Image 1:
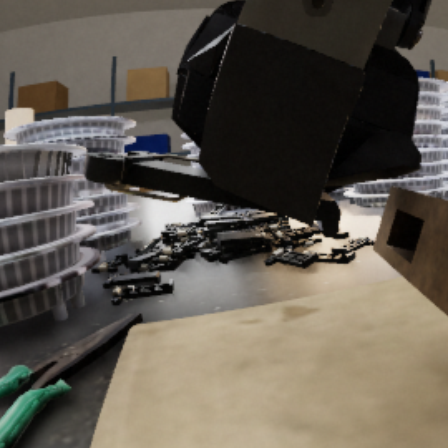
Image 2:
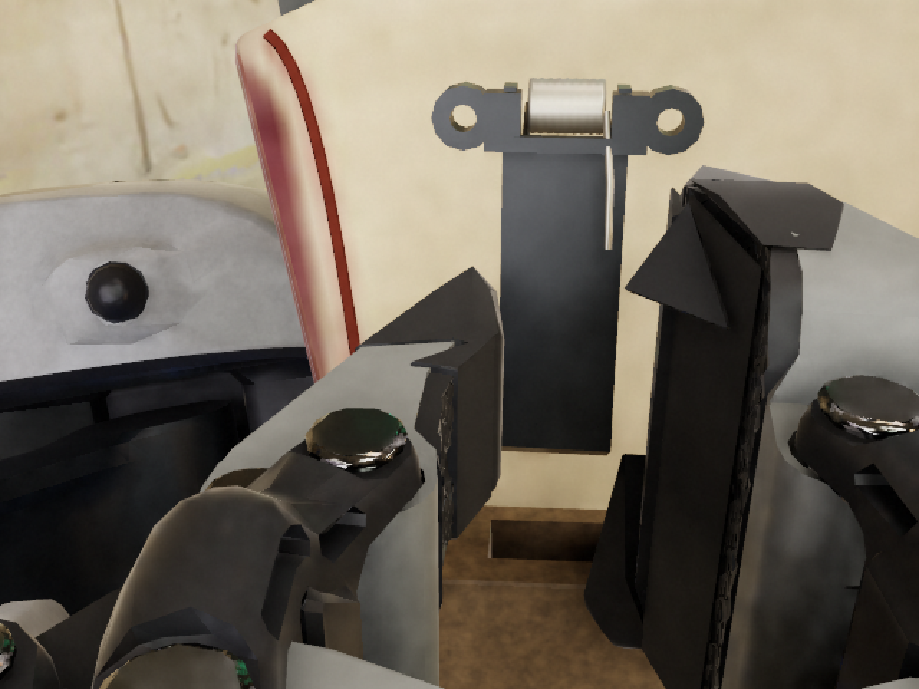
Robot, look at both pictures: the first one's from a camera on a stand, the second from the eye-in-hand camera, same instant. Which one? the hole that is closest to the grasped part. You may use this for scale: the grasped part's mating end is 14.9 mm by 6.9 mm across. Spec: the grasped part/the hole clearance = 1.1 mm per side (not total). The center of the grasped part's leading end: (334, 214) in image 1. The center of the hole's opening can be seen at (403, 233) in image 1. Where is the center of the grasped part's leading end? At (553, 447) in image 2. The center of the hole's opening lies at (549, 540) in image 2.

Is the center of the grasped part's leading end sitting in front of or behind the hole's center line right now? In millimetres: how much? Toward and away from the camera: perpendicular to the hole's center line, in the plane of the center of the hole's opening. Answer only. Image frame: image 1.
Behind, 0.2 mm
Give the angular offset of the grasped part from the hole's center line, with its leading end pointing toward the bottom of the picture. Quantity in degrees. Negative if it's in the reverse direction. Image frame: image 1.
-5
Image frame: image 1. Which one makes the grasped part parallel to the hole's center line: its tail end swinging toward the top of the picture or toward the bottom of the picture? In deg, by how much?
Up, 5°
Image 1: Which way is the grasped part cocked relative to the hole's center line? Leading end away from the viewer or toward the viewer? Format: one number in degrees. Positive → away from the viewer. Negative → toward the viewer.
-1
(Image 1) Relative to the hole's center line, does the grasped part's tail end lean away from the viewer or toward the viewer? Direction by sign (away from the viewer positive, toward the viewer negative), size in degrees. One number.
+1
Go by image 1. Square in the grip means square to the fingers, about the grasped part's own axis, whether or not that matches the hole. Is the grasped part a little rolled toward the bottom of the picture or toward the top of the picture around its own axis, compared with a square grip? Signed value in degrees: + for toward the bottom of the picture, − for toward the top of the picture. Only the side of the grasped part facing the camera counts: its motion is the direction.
+1
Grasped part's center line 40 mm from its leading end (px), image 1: (146, 179)
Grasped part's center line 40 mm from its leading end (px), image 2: (564, 152)
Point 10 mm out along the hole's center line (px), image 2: (551, 481)
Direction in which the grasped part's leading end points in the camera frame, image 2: [0.00, 0.93, 0.37]
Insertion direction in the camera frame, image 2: [0.02, 0.89, 0.45]
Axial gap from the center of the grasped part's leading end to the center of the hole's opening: 15.7 mm
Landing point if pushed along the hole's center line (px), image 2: (551, 541)
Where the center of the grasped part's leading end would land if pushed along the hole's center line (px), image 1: (403, 232)
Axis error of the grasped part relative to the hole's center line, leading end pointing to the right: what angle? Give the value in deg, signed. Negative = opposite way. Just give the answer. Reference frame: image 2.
-1
